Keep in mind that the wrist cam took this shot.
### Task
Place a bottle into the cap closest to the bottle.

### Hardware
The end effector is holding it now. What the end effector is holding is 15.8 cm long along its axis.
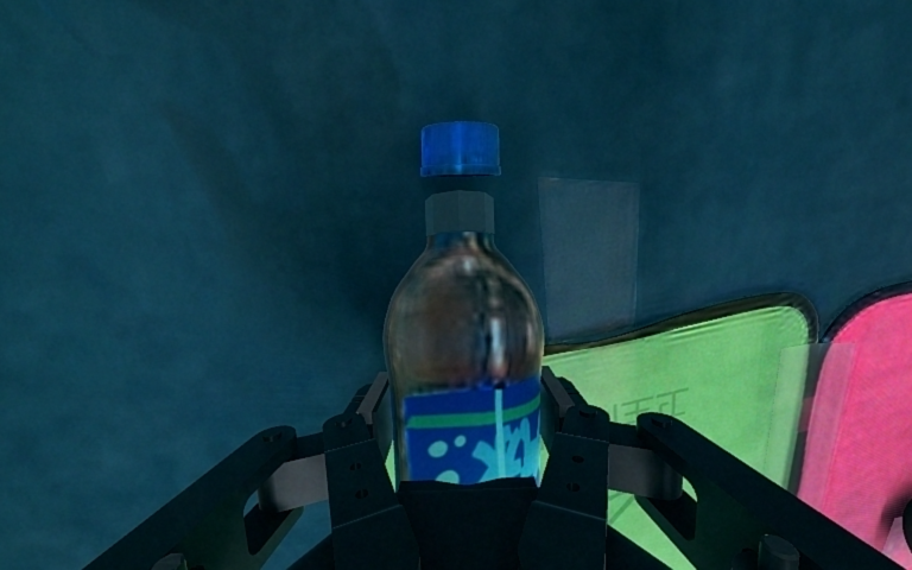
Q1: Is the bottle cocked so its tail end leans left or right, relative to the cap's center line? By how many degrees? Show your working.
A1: Leading end at (459, 199)
50 mm back along its center line: (463, 330)
If it were straight, that would be at (461, 322)
The difference has a component of 2.1 px right
At about 2.51 px/mm, that's 2.1 / 2.51 = 0.8 mm
Its tail end leans asin(0.8 / 50) = 1° that way, so its leading end points left
Final answer: right, 1°

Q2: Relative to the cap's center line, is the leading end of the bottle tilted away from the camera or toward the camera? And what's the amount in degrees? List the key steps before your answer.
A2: If it were straight, the bottle would be seen about 92° from end-on
It's seen about 76° from end-on
Its tail end leans 92 - 76 = 16° toward the camera, so its leading end points away from the camera
Final answer: away, 16°

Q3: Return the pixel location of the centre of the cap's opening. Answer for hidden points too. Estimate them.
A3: (460, 175)

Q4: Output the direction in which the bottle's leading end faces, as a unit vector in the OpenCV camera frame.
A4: [-0.03, -1.00, 0.00]

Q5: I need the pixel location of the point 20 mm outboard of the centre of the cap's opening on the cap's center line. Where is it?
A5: (461, 226)

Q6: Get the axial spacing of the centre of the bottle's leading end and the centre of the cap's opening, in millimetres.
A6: 8.9 mm

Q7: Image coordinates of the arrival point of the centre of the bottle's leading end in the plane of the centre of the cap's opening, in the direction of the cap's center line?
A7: (458, 174)
